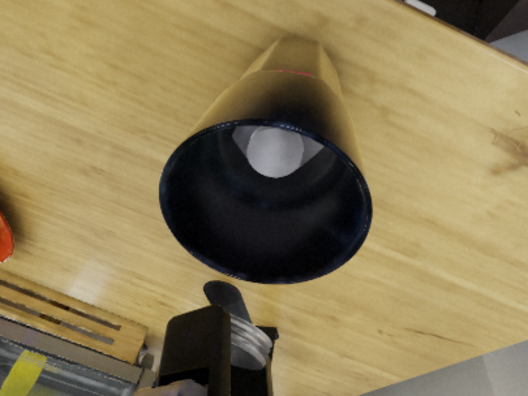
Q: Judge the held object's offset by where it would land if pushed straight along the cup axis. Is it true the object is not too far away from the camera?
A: No

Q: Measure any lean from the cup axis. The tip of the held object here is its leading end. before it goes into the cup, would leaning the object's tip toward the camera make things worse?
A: yes

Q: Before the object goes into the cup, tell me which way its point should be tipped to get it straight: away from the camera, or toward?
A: Away

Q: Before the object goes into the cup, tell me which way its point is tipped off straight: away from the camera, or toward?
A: Toward

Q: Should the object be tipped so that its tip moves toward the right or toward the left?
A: Its tip should move toward the left.
